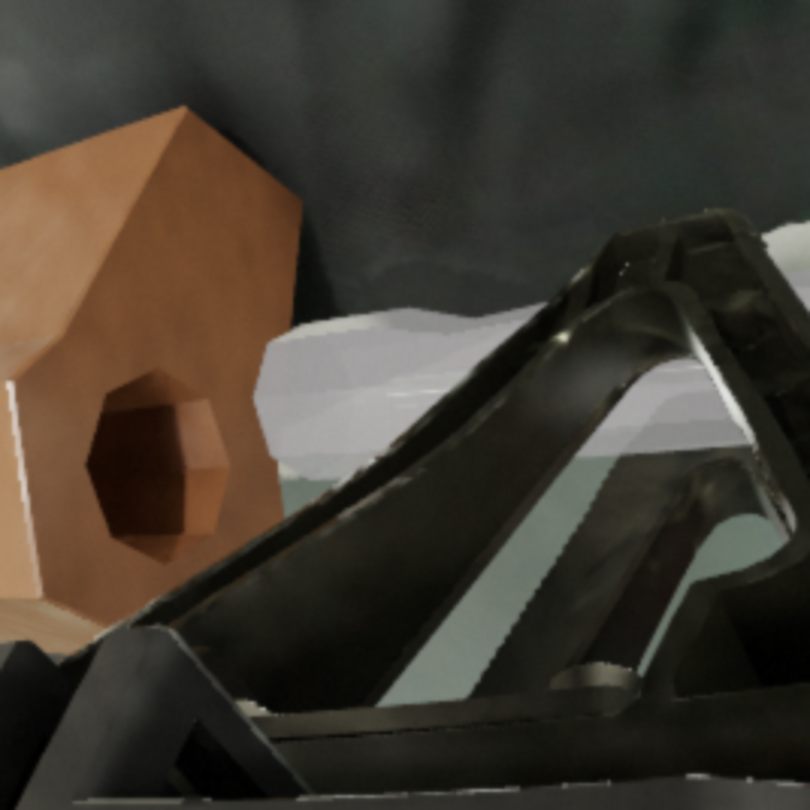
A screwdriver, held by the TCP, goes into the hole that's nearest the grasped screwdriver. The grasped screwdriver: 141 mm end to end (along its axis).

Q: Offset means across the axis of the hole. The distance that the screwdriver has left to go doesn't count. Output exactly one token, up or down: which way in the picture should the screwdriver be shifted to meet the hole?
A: down

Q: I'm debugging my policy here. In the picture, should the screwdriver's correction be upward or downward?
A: Downward

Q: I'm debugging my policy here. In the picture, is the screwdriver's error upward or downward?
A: Upward

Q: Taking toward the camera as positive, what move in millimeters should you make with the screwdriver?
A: -0.8 mm
